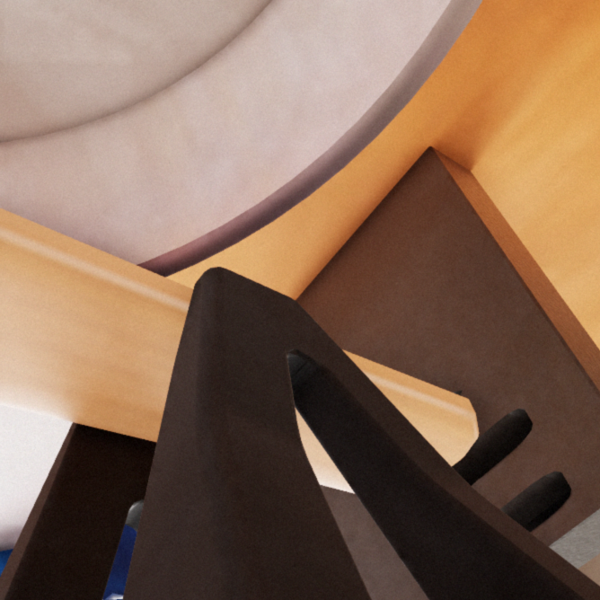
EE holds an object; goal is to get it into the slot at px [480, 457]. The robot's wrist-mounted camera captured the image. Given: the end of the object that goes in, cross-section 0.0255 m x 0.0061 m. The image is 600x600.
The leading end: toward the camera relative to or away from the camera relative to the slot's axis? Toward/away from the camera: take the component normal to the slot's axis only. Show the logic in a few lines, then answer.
Leading end at (445, 458), slot at (480, 457)
Gap along the axis ≈ 15.7 mm
Pushed straight in, it lands at (499, 471)
Its miss has a component of 21.7 px toward the camera
Scale that way ≈ 4.21 px/mm
Offset = 21.7 / 4.21 = 5.2 mm
Final answer: toward
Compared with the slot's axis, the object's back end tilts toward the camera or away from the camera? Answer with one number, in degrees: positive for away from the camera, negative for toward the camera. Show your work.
Leading end at (445, 458)
50 mm back along its center line: (219, 394)
If it were straight, that would be at (205, 398)
The difference has a component of 12.4 px toward the camera
At about 3.87 px/mm, that's 12.4 / 3.87 = 3.2 mm
Its back end leans asin(3.2 / 50) = 4° that way, so its leading end points away from the camera
Final answer: -4
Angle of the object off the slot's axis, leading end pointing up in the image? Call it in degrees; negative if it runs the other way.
-1
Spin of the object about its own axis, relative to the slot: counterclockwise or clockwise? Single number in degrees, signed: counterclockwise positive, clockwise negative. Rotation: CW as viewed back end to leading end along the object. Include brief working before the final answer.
Across its leading end, its midline runs from (413, 482) to (478, 433)
Matched to the slot, that would run from (414, 484) to (477, 431)
So it's rolled about 2° clockwise
Final answer: -2
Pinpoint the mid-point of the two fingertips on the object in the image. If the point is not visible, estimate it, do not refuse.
(184, 353)
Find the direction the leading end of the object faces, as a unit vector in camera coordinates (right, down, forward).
[0.68, 0.30, 0.67]
